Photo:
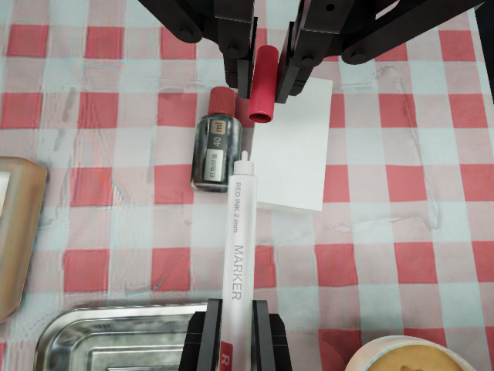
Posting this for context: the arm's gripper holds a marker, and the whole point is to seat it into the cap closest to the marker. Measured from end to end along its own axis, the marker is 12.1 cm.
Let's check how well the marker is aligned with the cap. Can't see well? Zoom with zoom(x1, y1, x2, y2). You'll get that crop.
zoom(180, 60, 350, 230)
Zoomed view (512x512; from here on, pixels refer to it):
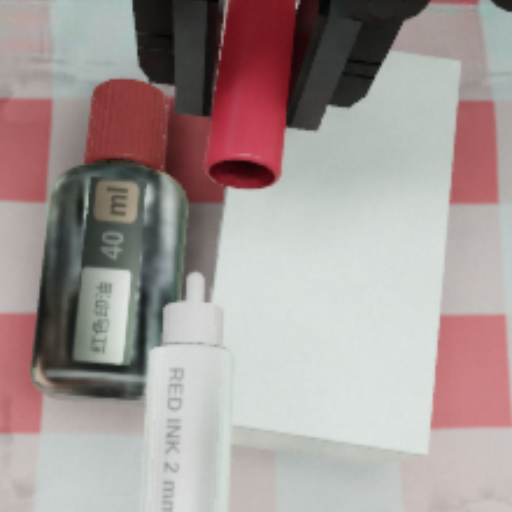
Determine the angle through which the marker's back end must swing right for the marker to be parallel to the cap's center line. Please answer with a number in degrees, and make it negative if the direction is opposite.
-4
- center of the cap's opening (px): (242, 174)
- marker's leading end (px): (195, 272)
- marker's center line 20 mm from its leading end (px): (190, 383)
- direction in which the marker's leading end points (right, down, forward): [0.05, -0.98, 0.19]
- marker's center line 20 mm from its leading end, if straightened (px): (181, 383)
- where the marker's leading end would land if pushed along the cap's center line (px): (208, 170)
